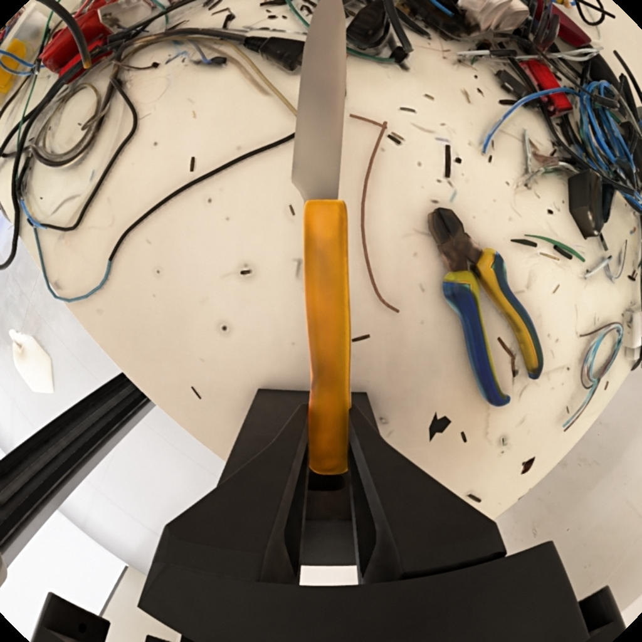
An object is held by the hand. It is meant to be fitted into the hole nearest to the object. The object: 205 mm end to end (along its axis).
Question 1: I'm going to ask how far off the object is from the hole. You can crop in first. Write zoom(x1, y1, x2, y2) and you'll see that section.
zoom(220, 270, 450, 500)
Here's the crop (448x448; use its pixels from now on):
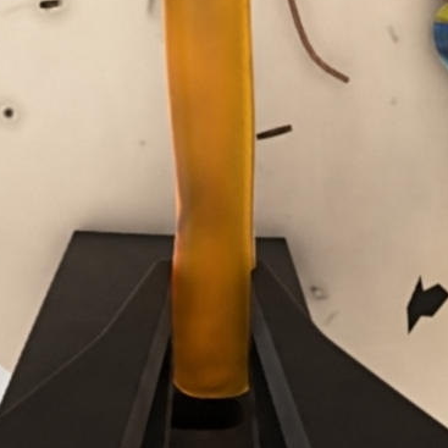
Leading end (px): [213, 389]
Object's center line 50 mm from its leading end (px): [212, 172]
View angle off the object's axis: 48°
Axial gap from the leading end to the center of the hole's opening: 4.8 mm
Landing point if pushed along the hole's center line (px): [212, 405]

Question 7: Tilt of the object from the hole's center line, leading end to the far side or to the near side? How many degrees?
0°

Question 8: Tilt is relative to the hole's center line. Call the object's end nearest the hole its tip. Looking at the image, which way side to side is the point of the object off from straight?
Right

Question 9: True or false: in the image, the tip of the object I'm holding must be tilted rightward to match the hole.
False
